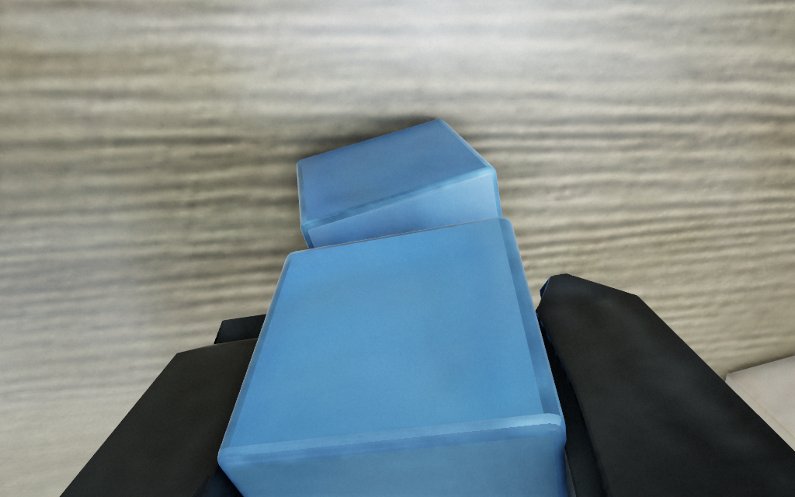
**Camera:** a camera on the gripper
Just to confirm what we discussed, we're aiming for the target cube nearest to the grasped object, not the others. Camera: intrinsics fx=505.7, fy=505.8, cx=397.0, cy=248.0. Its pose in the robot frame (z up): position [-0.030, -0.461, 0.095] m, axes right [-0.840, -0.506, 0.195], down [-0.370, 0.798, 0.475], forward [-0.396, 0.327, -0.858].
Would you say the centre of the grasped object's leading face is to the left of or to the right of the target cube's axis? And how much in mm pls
Left, 2.6 mm
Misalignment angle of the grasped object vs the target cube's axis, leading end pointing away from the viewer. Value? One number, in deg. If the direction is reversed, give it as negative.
-2.6
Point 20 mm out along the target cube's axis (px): (458, 363)
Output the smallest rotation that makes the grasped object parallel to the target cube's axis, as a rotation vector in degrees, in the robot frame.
[13, -7, 0]
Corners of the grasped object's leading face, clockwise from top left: (284, 249), (510, 211), (528, 365), (346, 387)
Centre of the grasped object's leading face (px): (416, 312)
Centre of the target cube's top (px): (420, 279)
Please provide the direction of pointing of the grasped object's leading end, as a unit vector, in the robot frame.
[-0.13, -0.23, -0.97]
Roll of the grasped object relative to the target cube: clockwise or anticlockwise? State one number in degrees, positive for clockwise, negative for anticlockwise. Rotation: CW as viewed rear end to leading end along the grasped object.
0.1
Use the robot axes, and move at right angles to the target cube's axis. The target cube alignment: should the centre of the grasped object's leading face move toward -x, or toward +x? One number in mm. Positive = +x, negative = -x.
-2.7
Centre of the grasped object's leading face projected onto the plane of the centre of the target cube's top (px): (403, 278)
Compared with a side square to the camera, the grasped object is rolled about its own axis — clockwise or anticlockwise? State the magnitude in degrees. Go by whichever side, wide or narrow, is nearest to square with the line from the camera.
Anticlockwise, 12.1°
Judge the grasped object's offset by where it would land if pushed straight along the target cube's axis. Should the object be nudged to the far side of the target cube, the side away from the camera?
Yes
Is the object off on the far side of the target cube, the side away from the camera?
No
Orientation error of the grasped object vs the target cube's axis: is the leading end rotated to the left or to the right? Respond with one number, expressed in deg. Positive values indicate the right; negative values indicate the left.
14.9
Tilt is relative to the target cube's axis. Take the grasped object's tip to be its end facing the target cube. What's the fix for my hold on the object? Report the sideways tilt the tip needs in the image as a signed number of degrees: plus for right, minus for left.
-14.9°
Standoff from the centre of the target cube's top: 9.0 mm
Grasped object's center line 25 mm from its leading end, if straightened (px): (472, 458)
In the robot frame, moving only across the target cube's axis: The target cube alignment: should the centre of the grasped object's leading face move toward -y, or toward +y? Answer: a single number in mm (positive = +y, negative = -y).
-1.1
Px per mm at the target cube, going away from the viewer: 5.2
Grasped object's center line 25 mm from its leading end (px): (414, 481)
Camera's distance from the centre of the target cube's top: 8.1 cm
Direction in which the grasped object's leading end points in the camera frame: [0.03, -0.59, 0.80]
